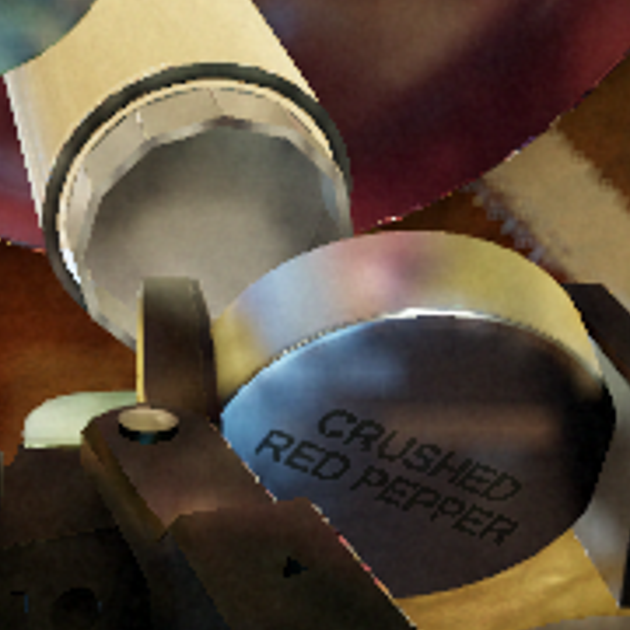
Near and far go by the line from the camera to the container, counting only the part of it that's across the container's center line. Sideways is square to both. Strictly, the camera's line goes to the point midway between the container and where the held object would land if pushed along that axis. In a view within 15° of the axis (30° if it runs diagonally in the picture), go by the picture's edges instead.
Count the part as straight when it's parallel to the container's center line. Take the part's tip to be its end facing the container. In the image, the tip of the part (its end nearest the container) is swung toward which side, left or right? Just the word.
right

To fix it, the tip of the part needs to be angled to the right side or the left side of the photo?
It needs to be angled to the left side.

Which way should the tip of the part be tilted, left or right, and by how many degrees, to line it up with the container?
Left, 11 degrees

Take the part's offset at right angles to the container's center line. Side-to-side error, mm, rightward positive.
11.0 mm

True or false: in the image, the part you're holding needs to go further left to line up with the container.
True

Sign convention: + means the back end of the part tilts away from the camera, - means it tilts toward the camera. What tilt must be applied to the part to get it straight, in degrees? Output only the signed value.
-3

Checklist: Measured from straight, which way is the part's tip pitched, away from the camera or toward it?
The tip is pitched 3° toward the camera.
